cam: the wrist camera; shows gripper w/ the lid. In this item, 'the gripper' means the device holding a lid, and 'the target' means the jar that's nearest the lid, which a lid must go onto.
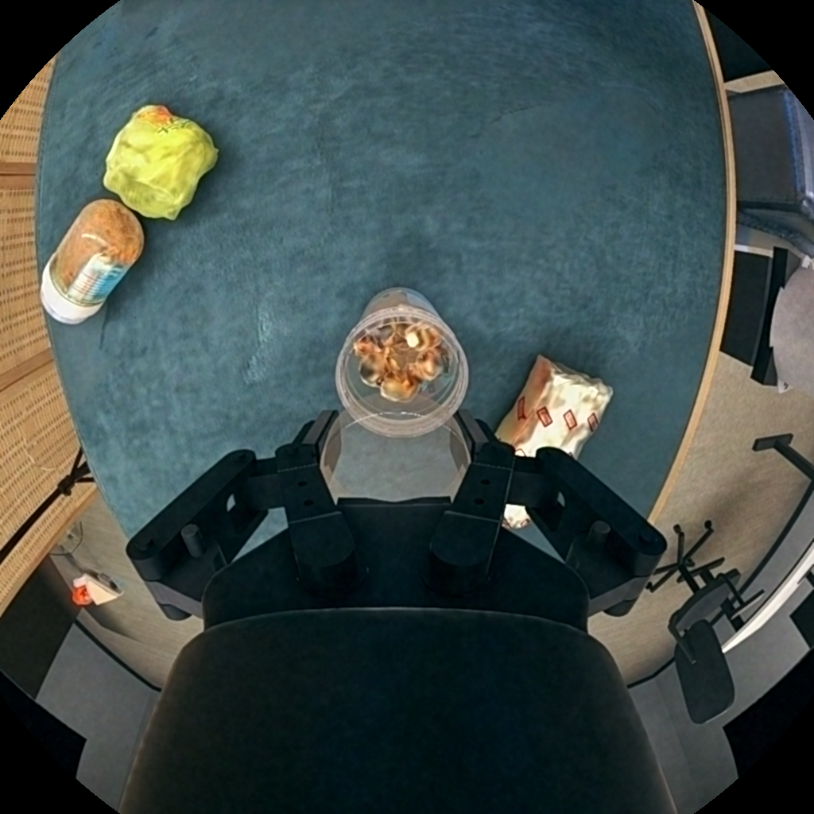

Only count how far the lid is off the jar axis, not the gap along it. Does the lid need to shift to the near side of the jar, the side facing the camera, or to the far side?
near
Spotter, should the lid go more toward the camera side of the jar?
Yes
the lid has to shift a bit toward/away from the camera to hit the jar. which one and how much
toward, 24.1 mm
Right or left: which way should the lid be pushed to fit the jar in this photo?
It should be pushed to the right.
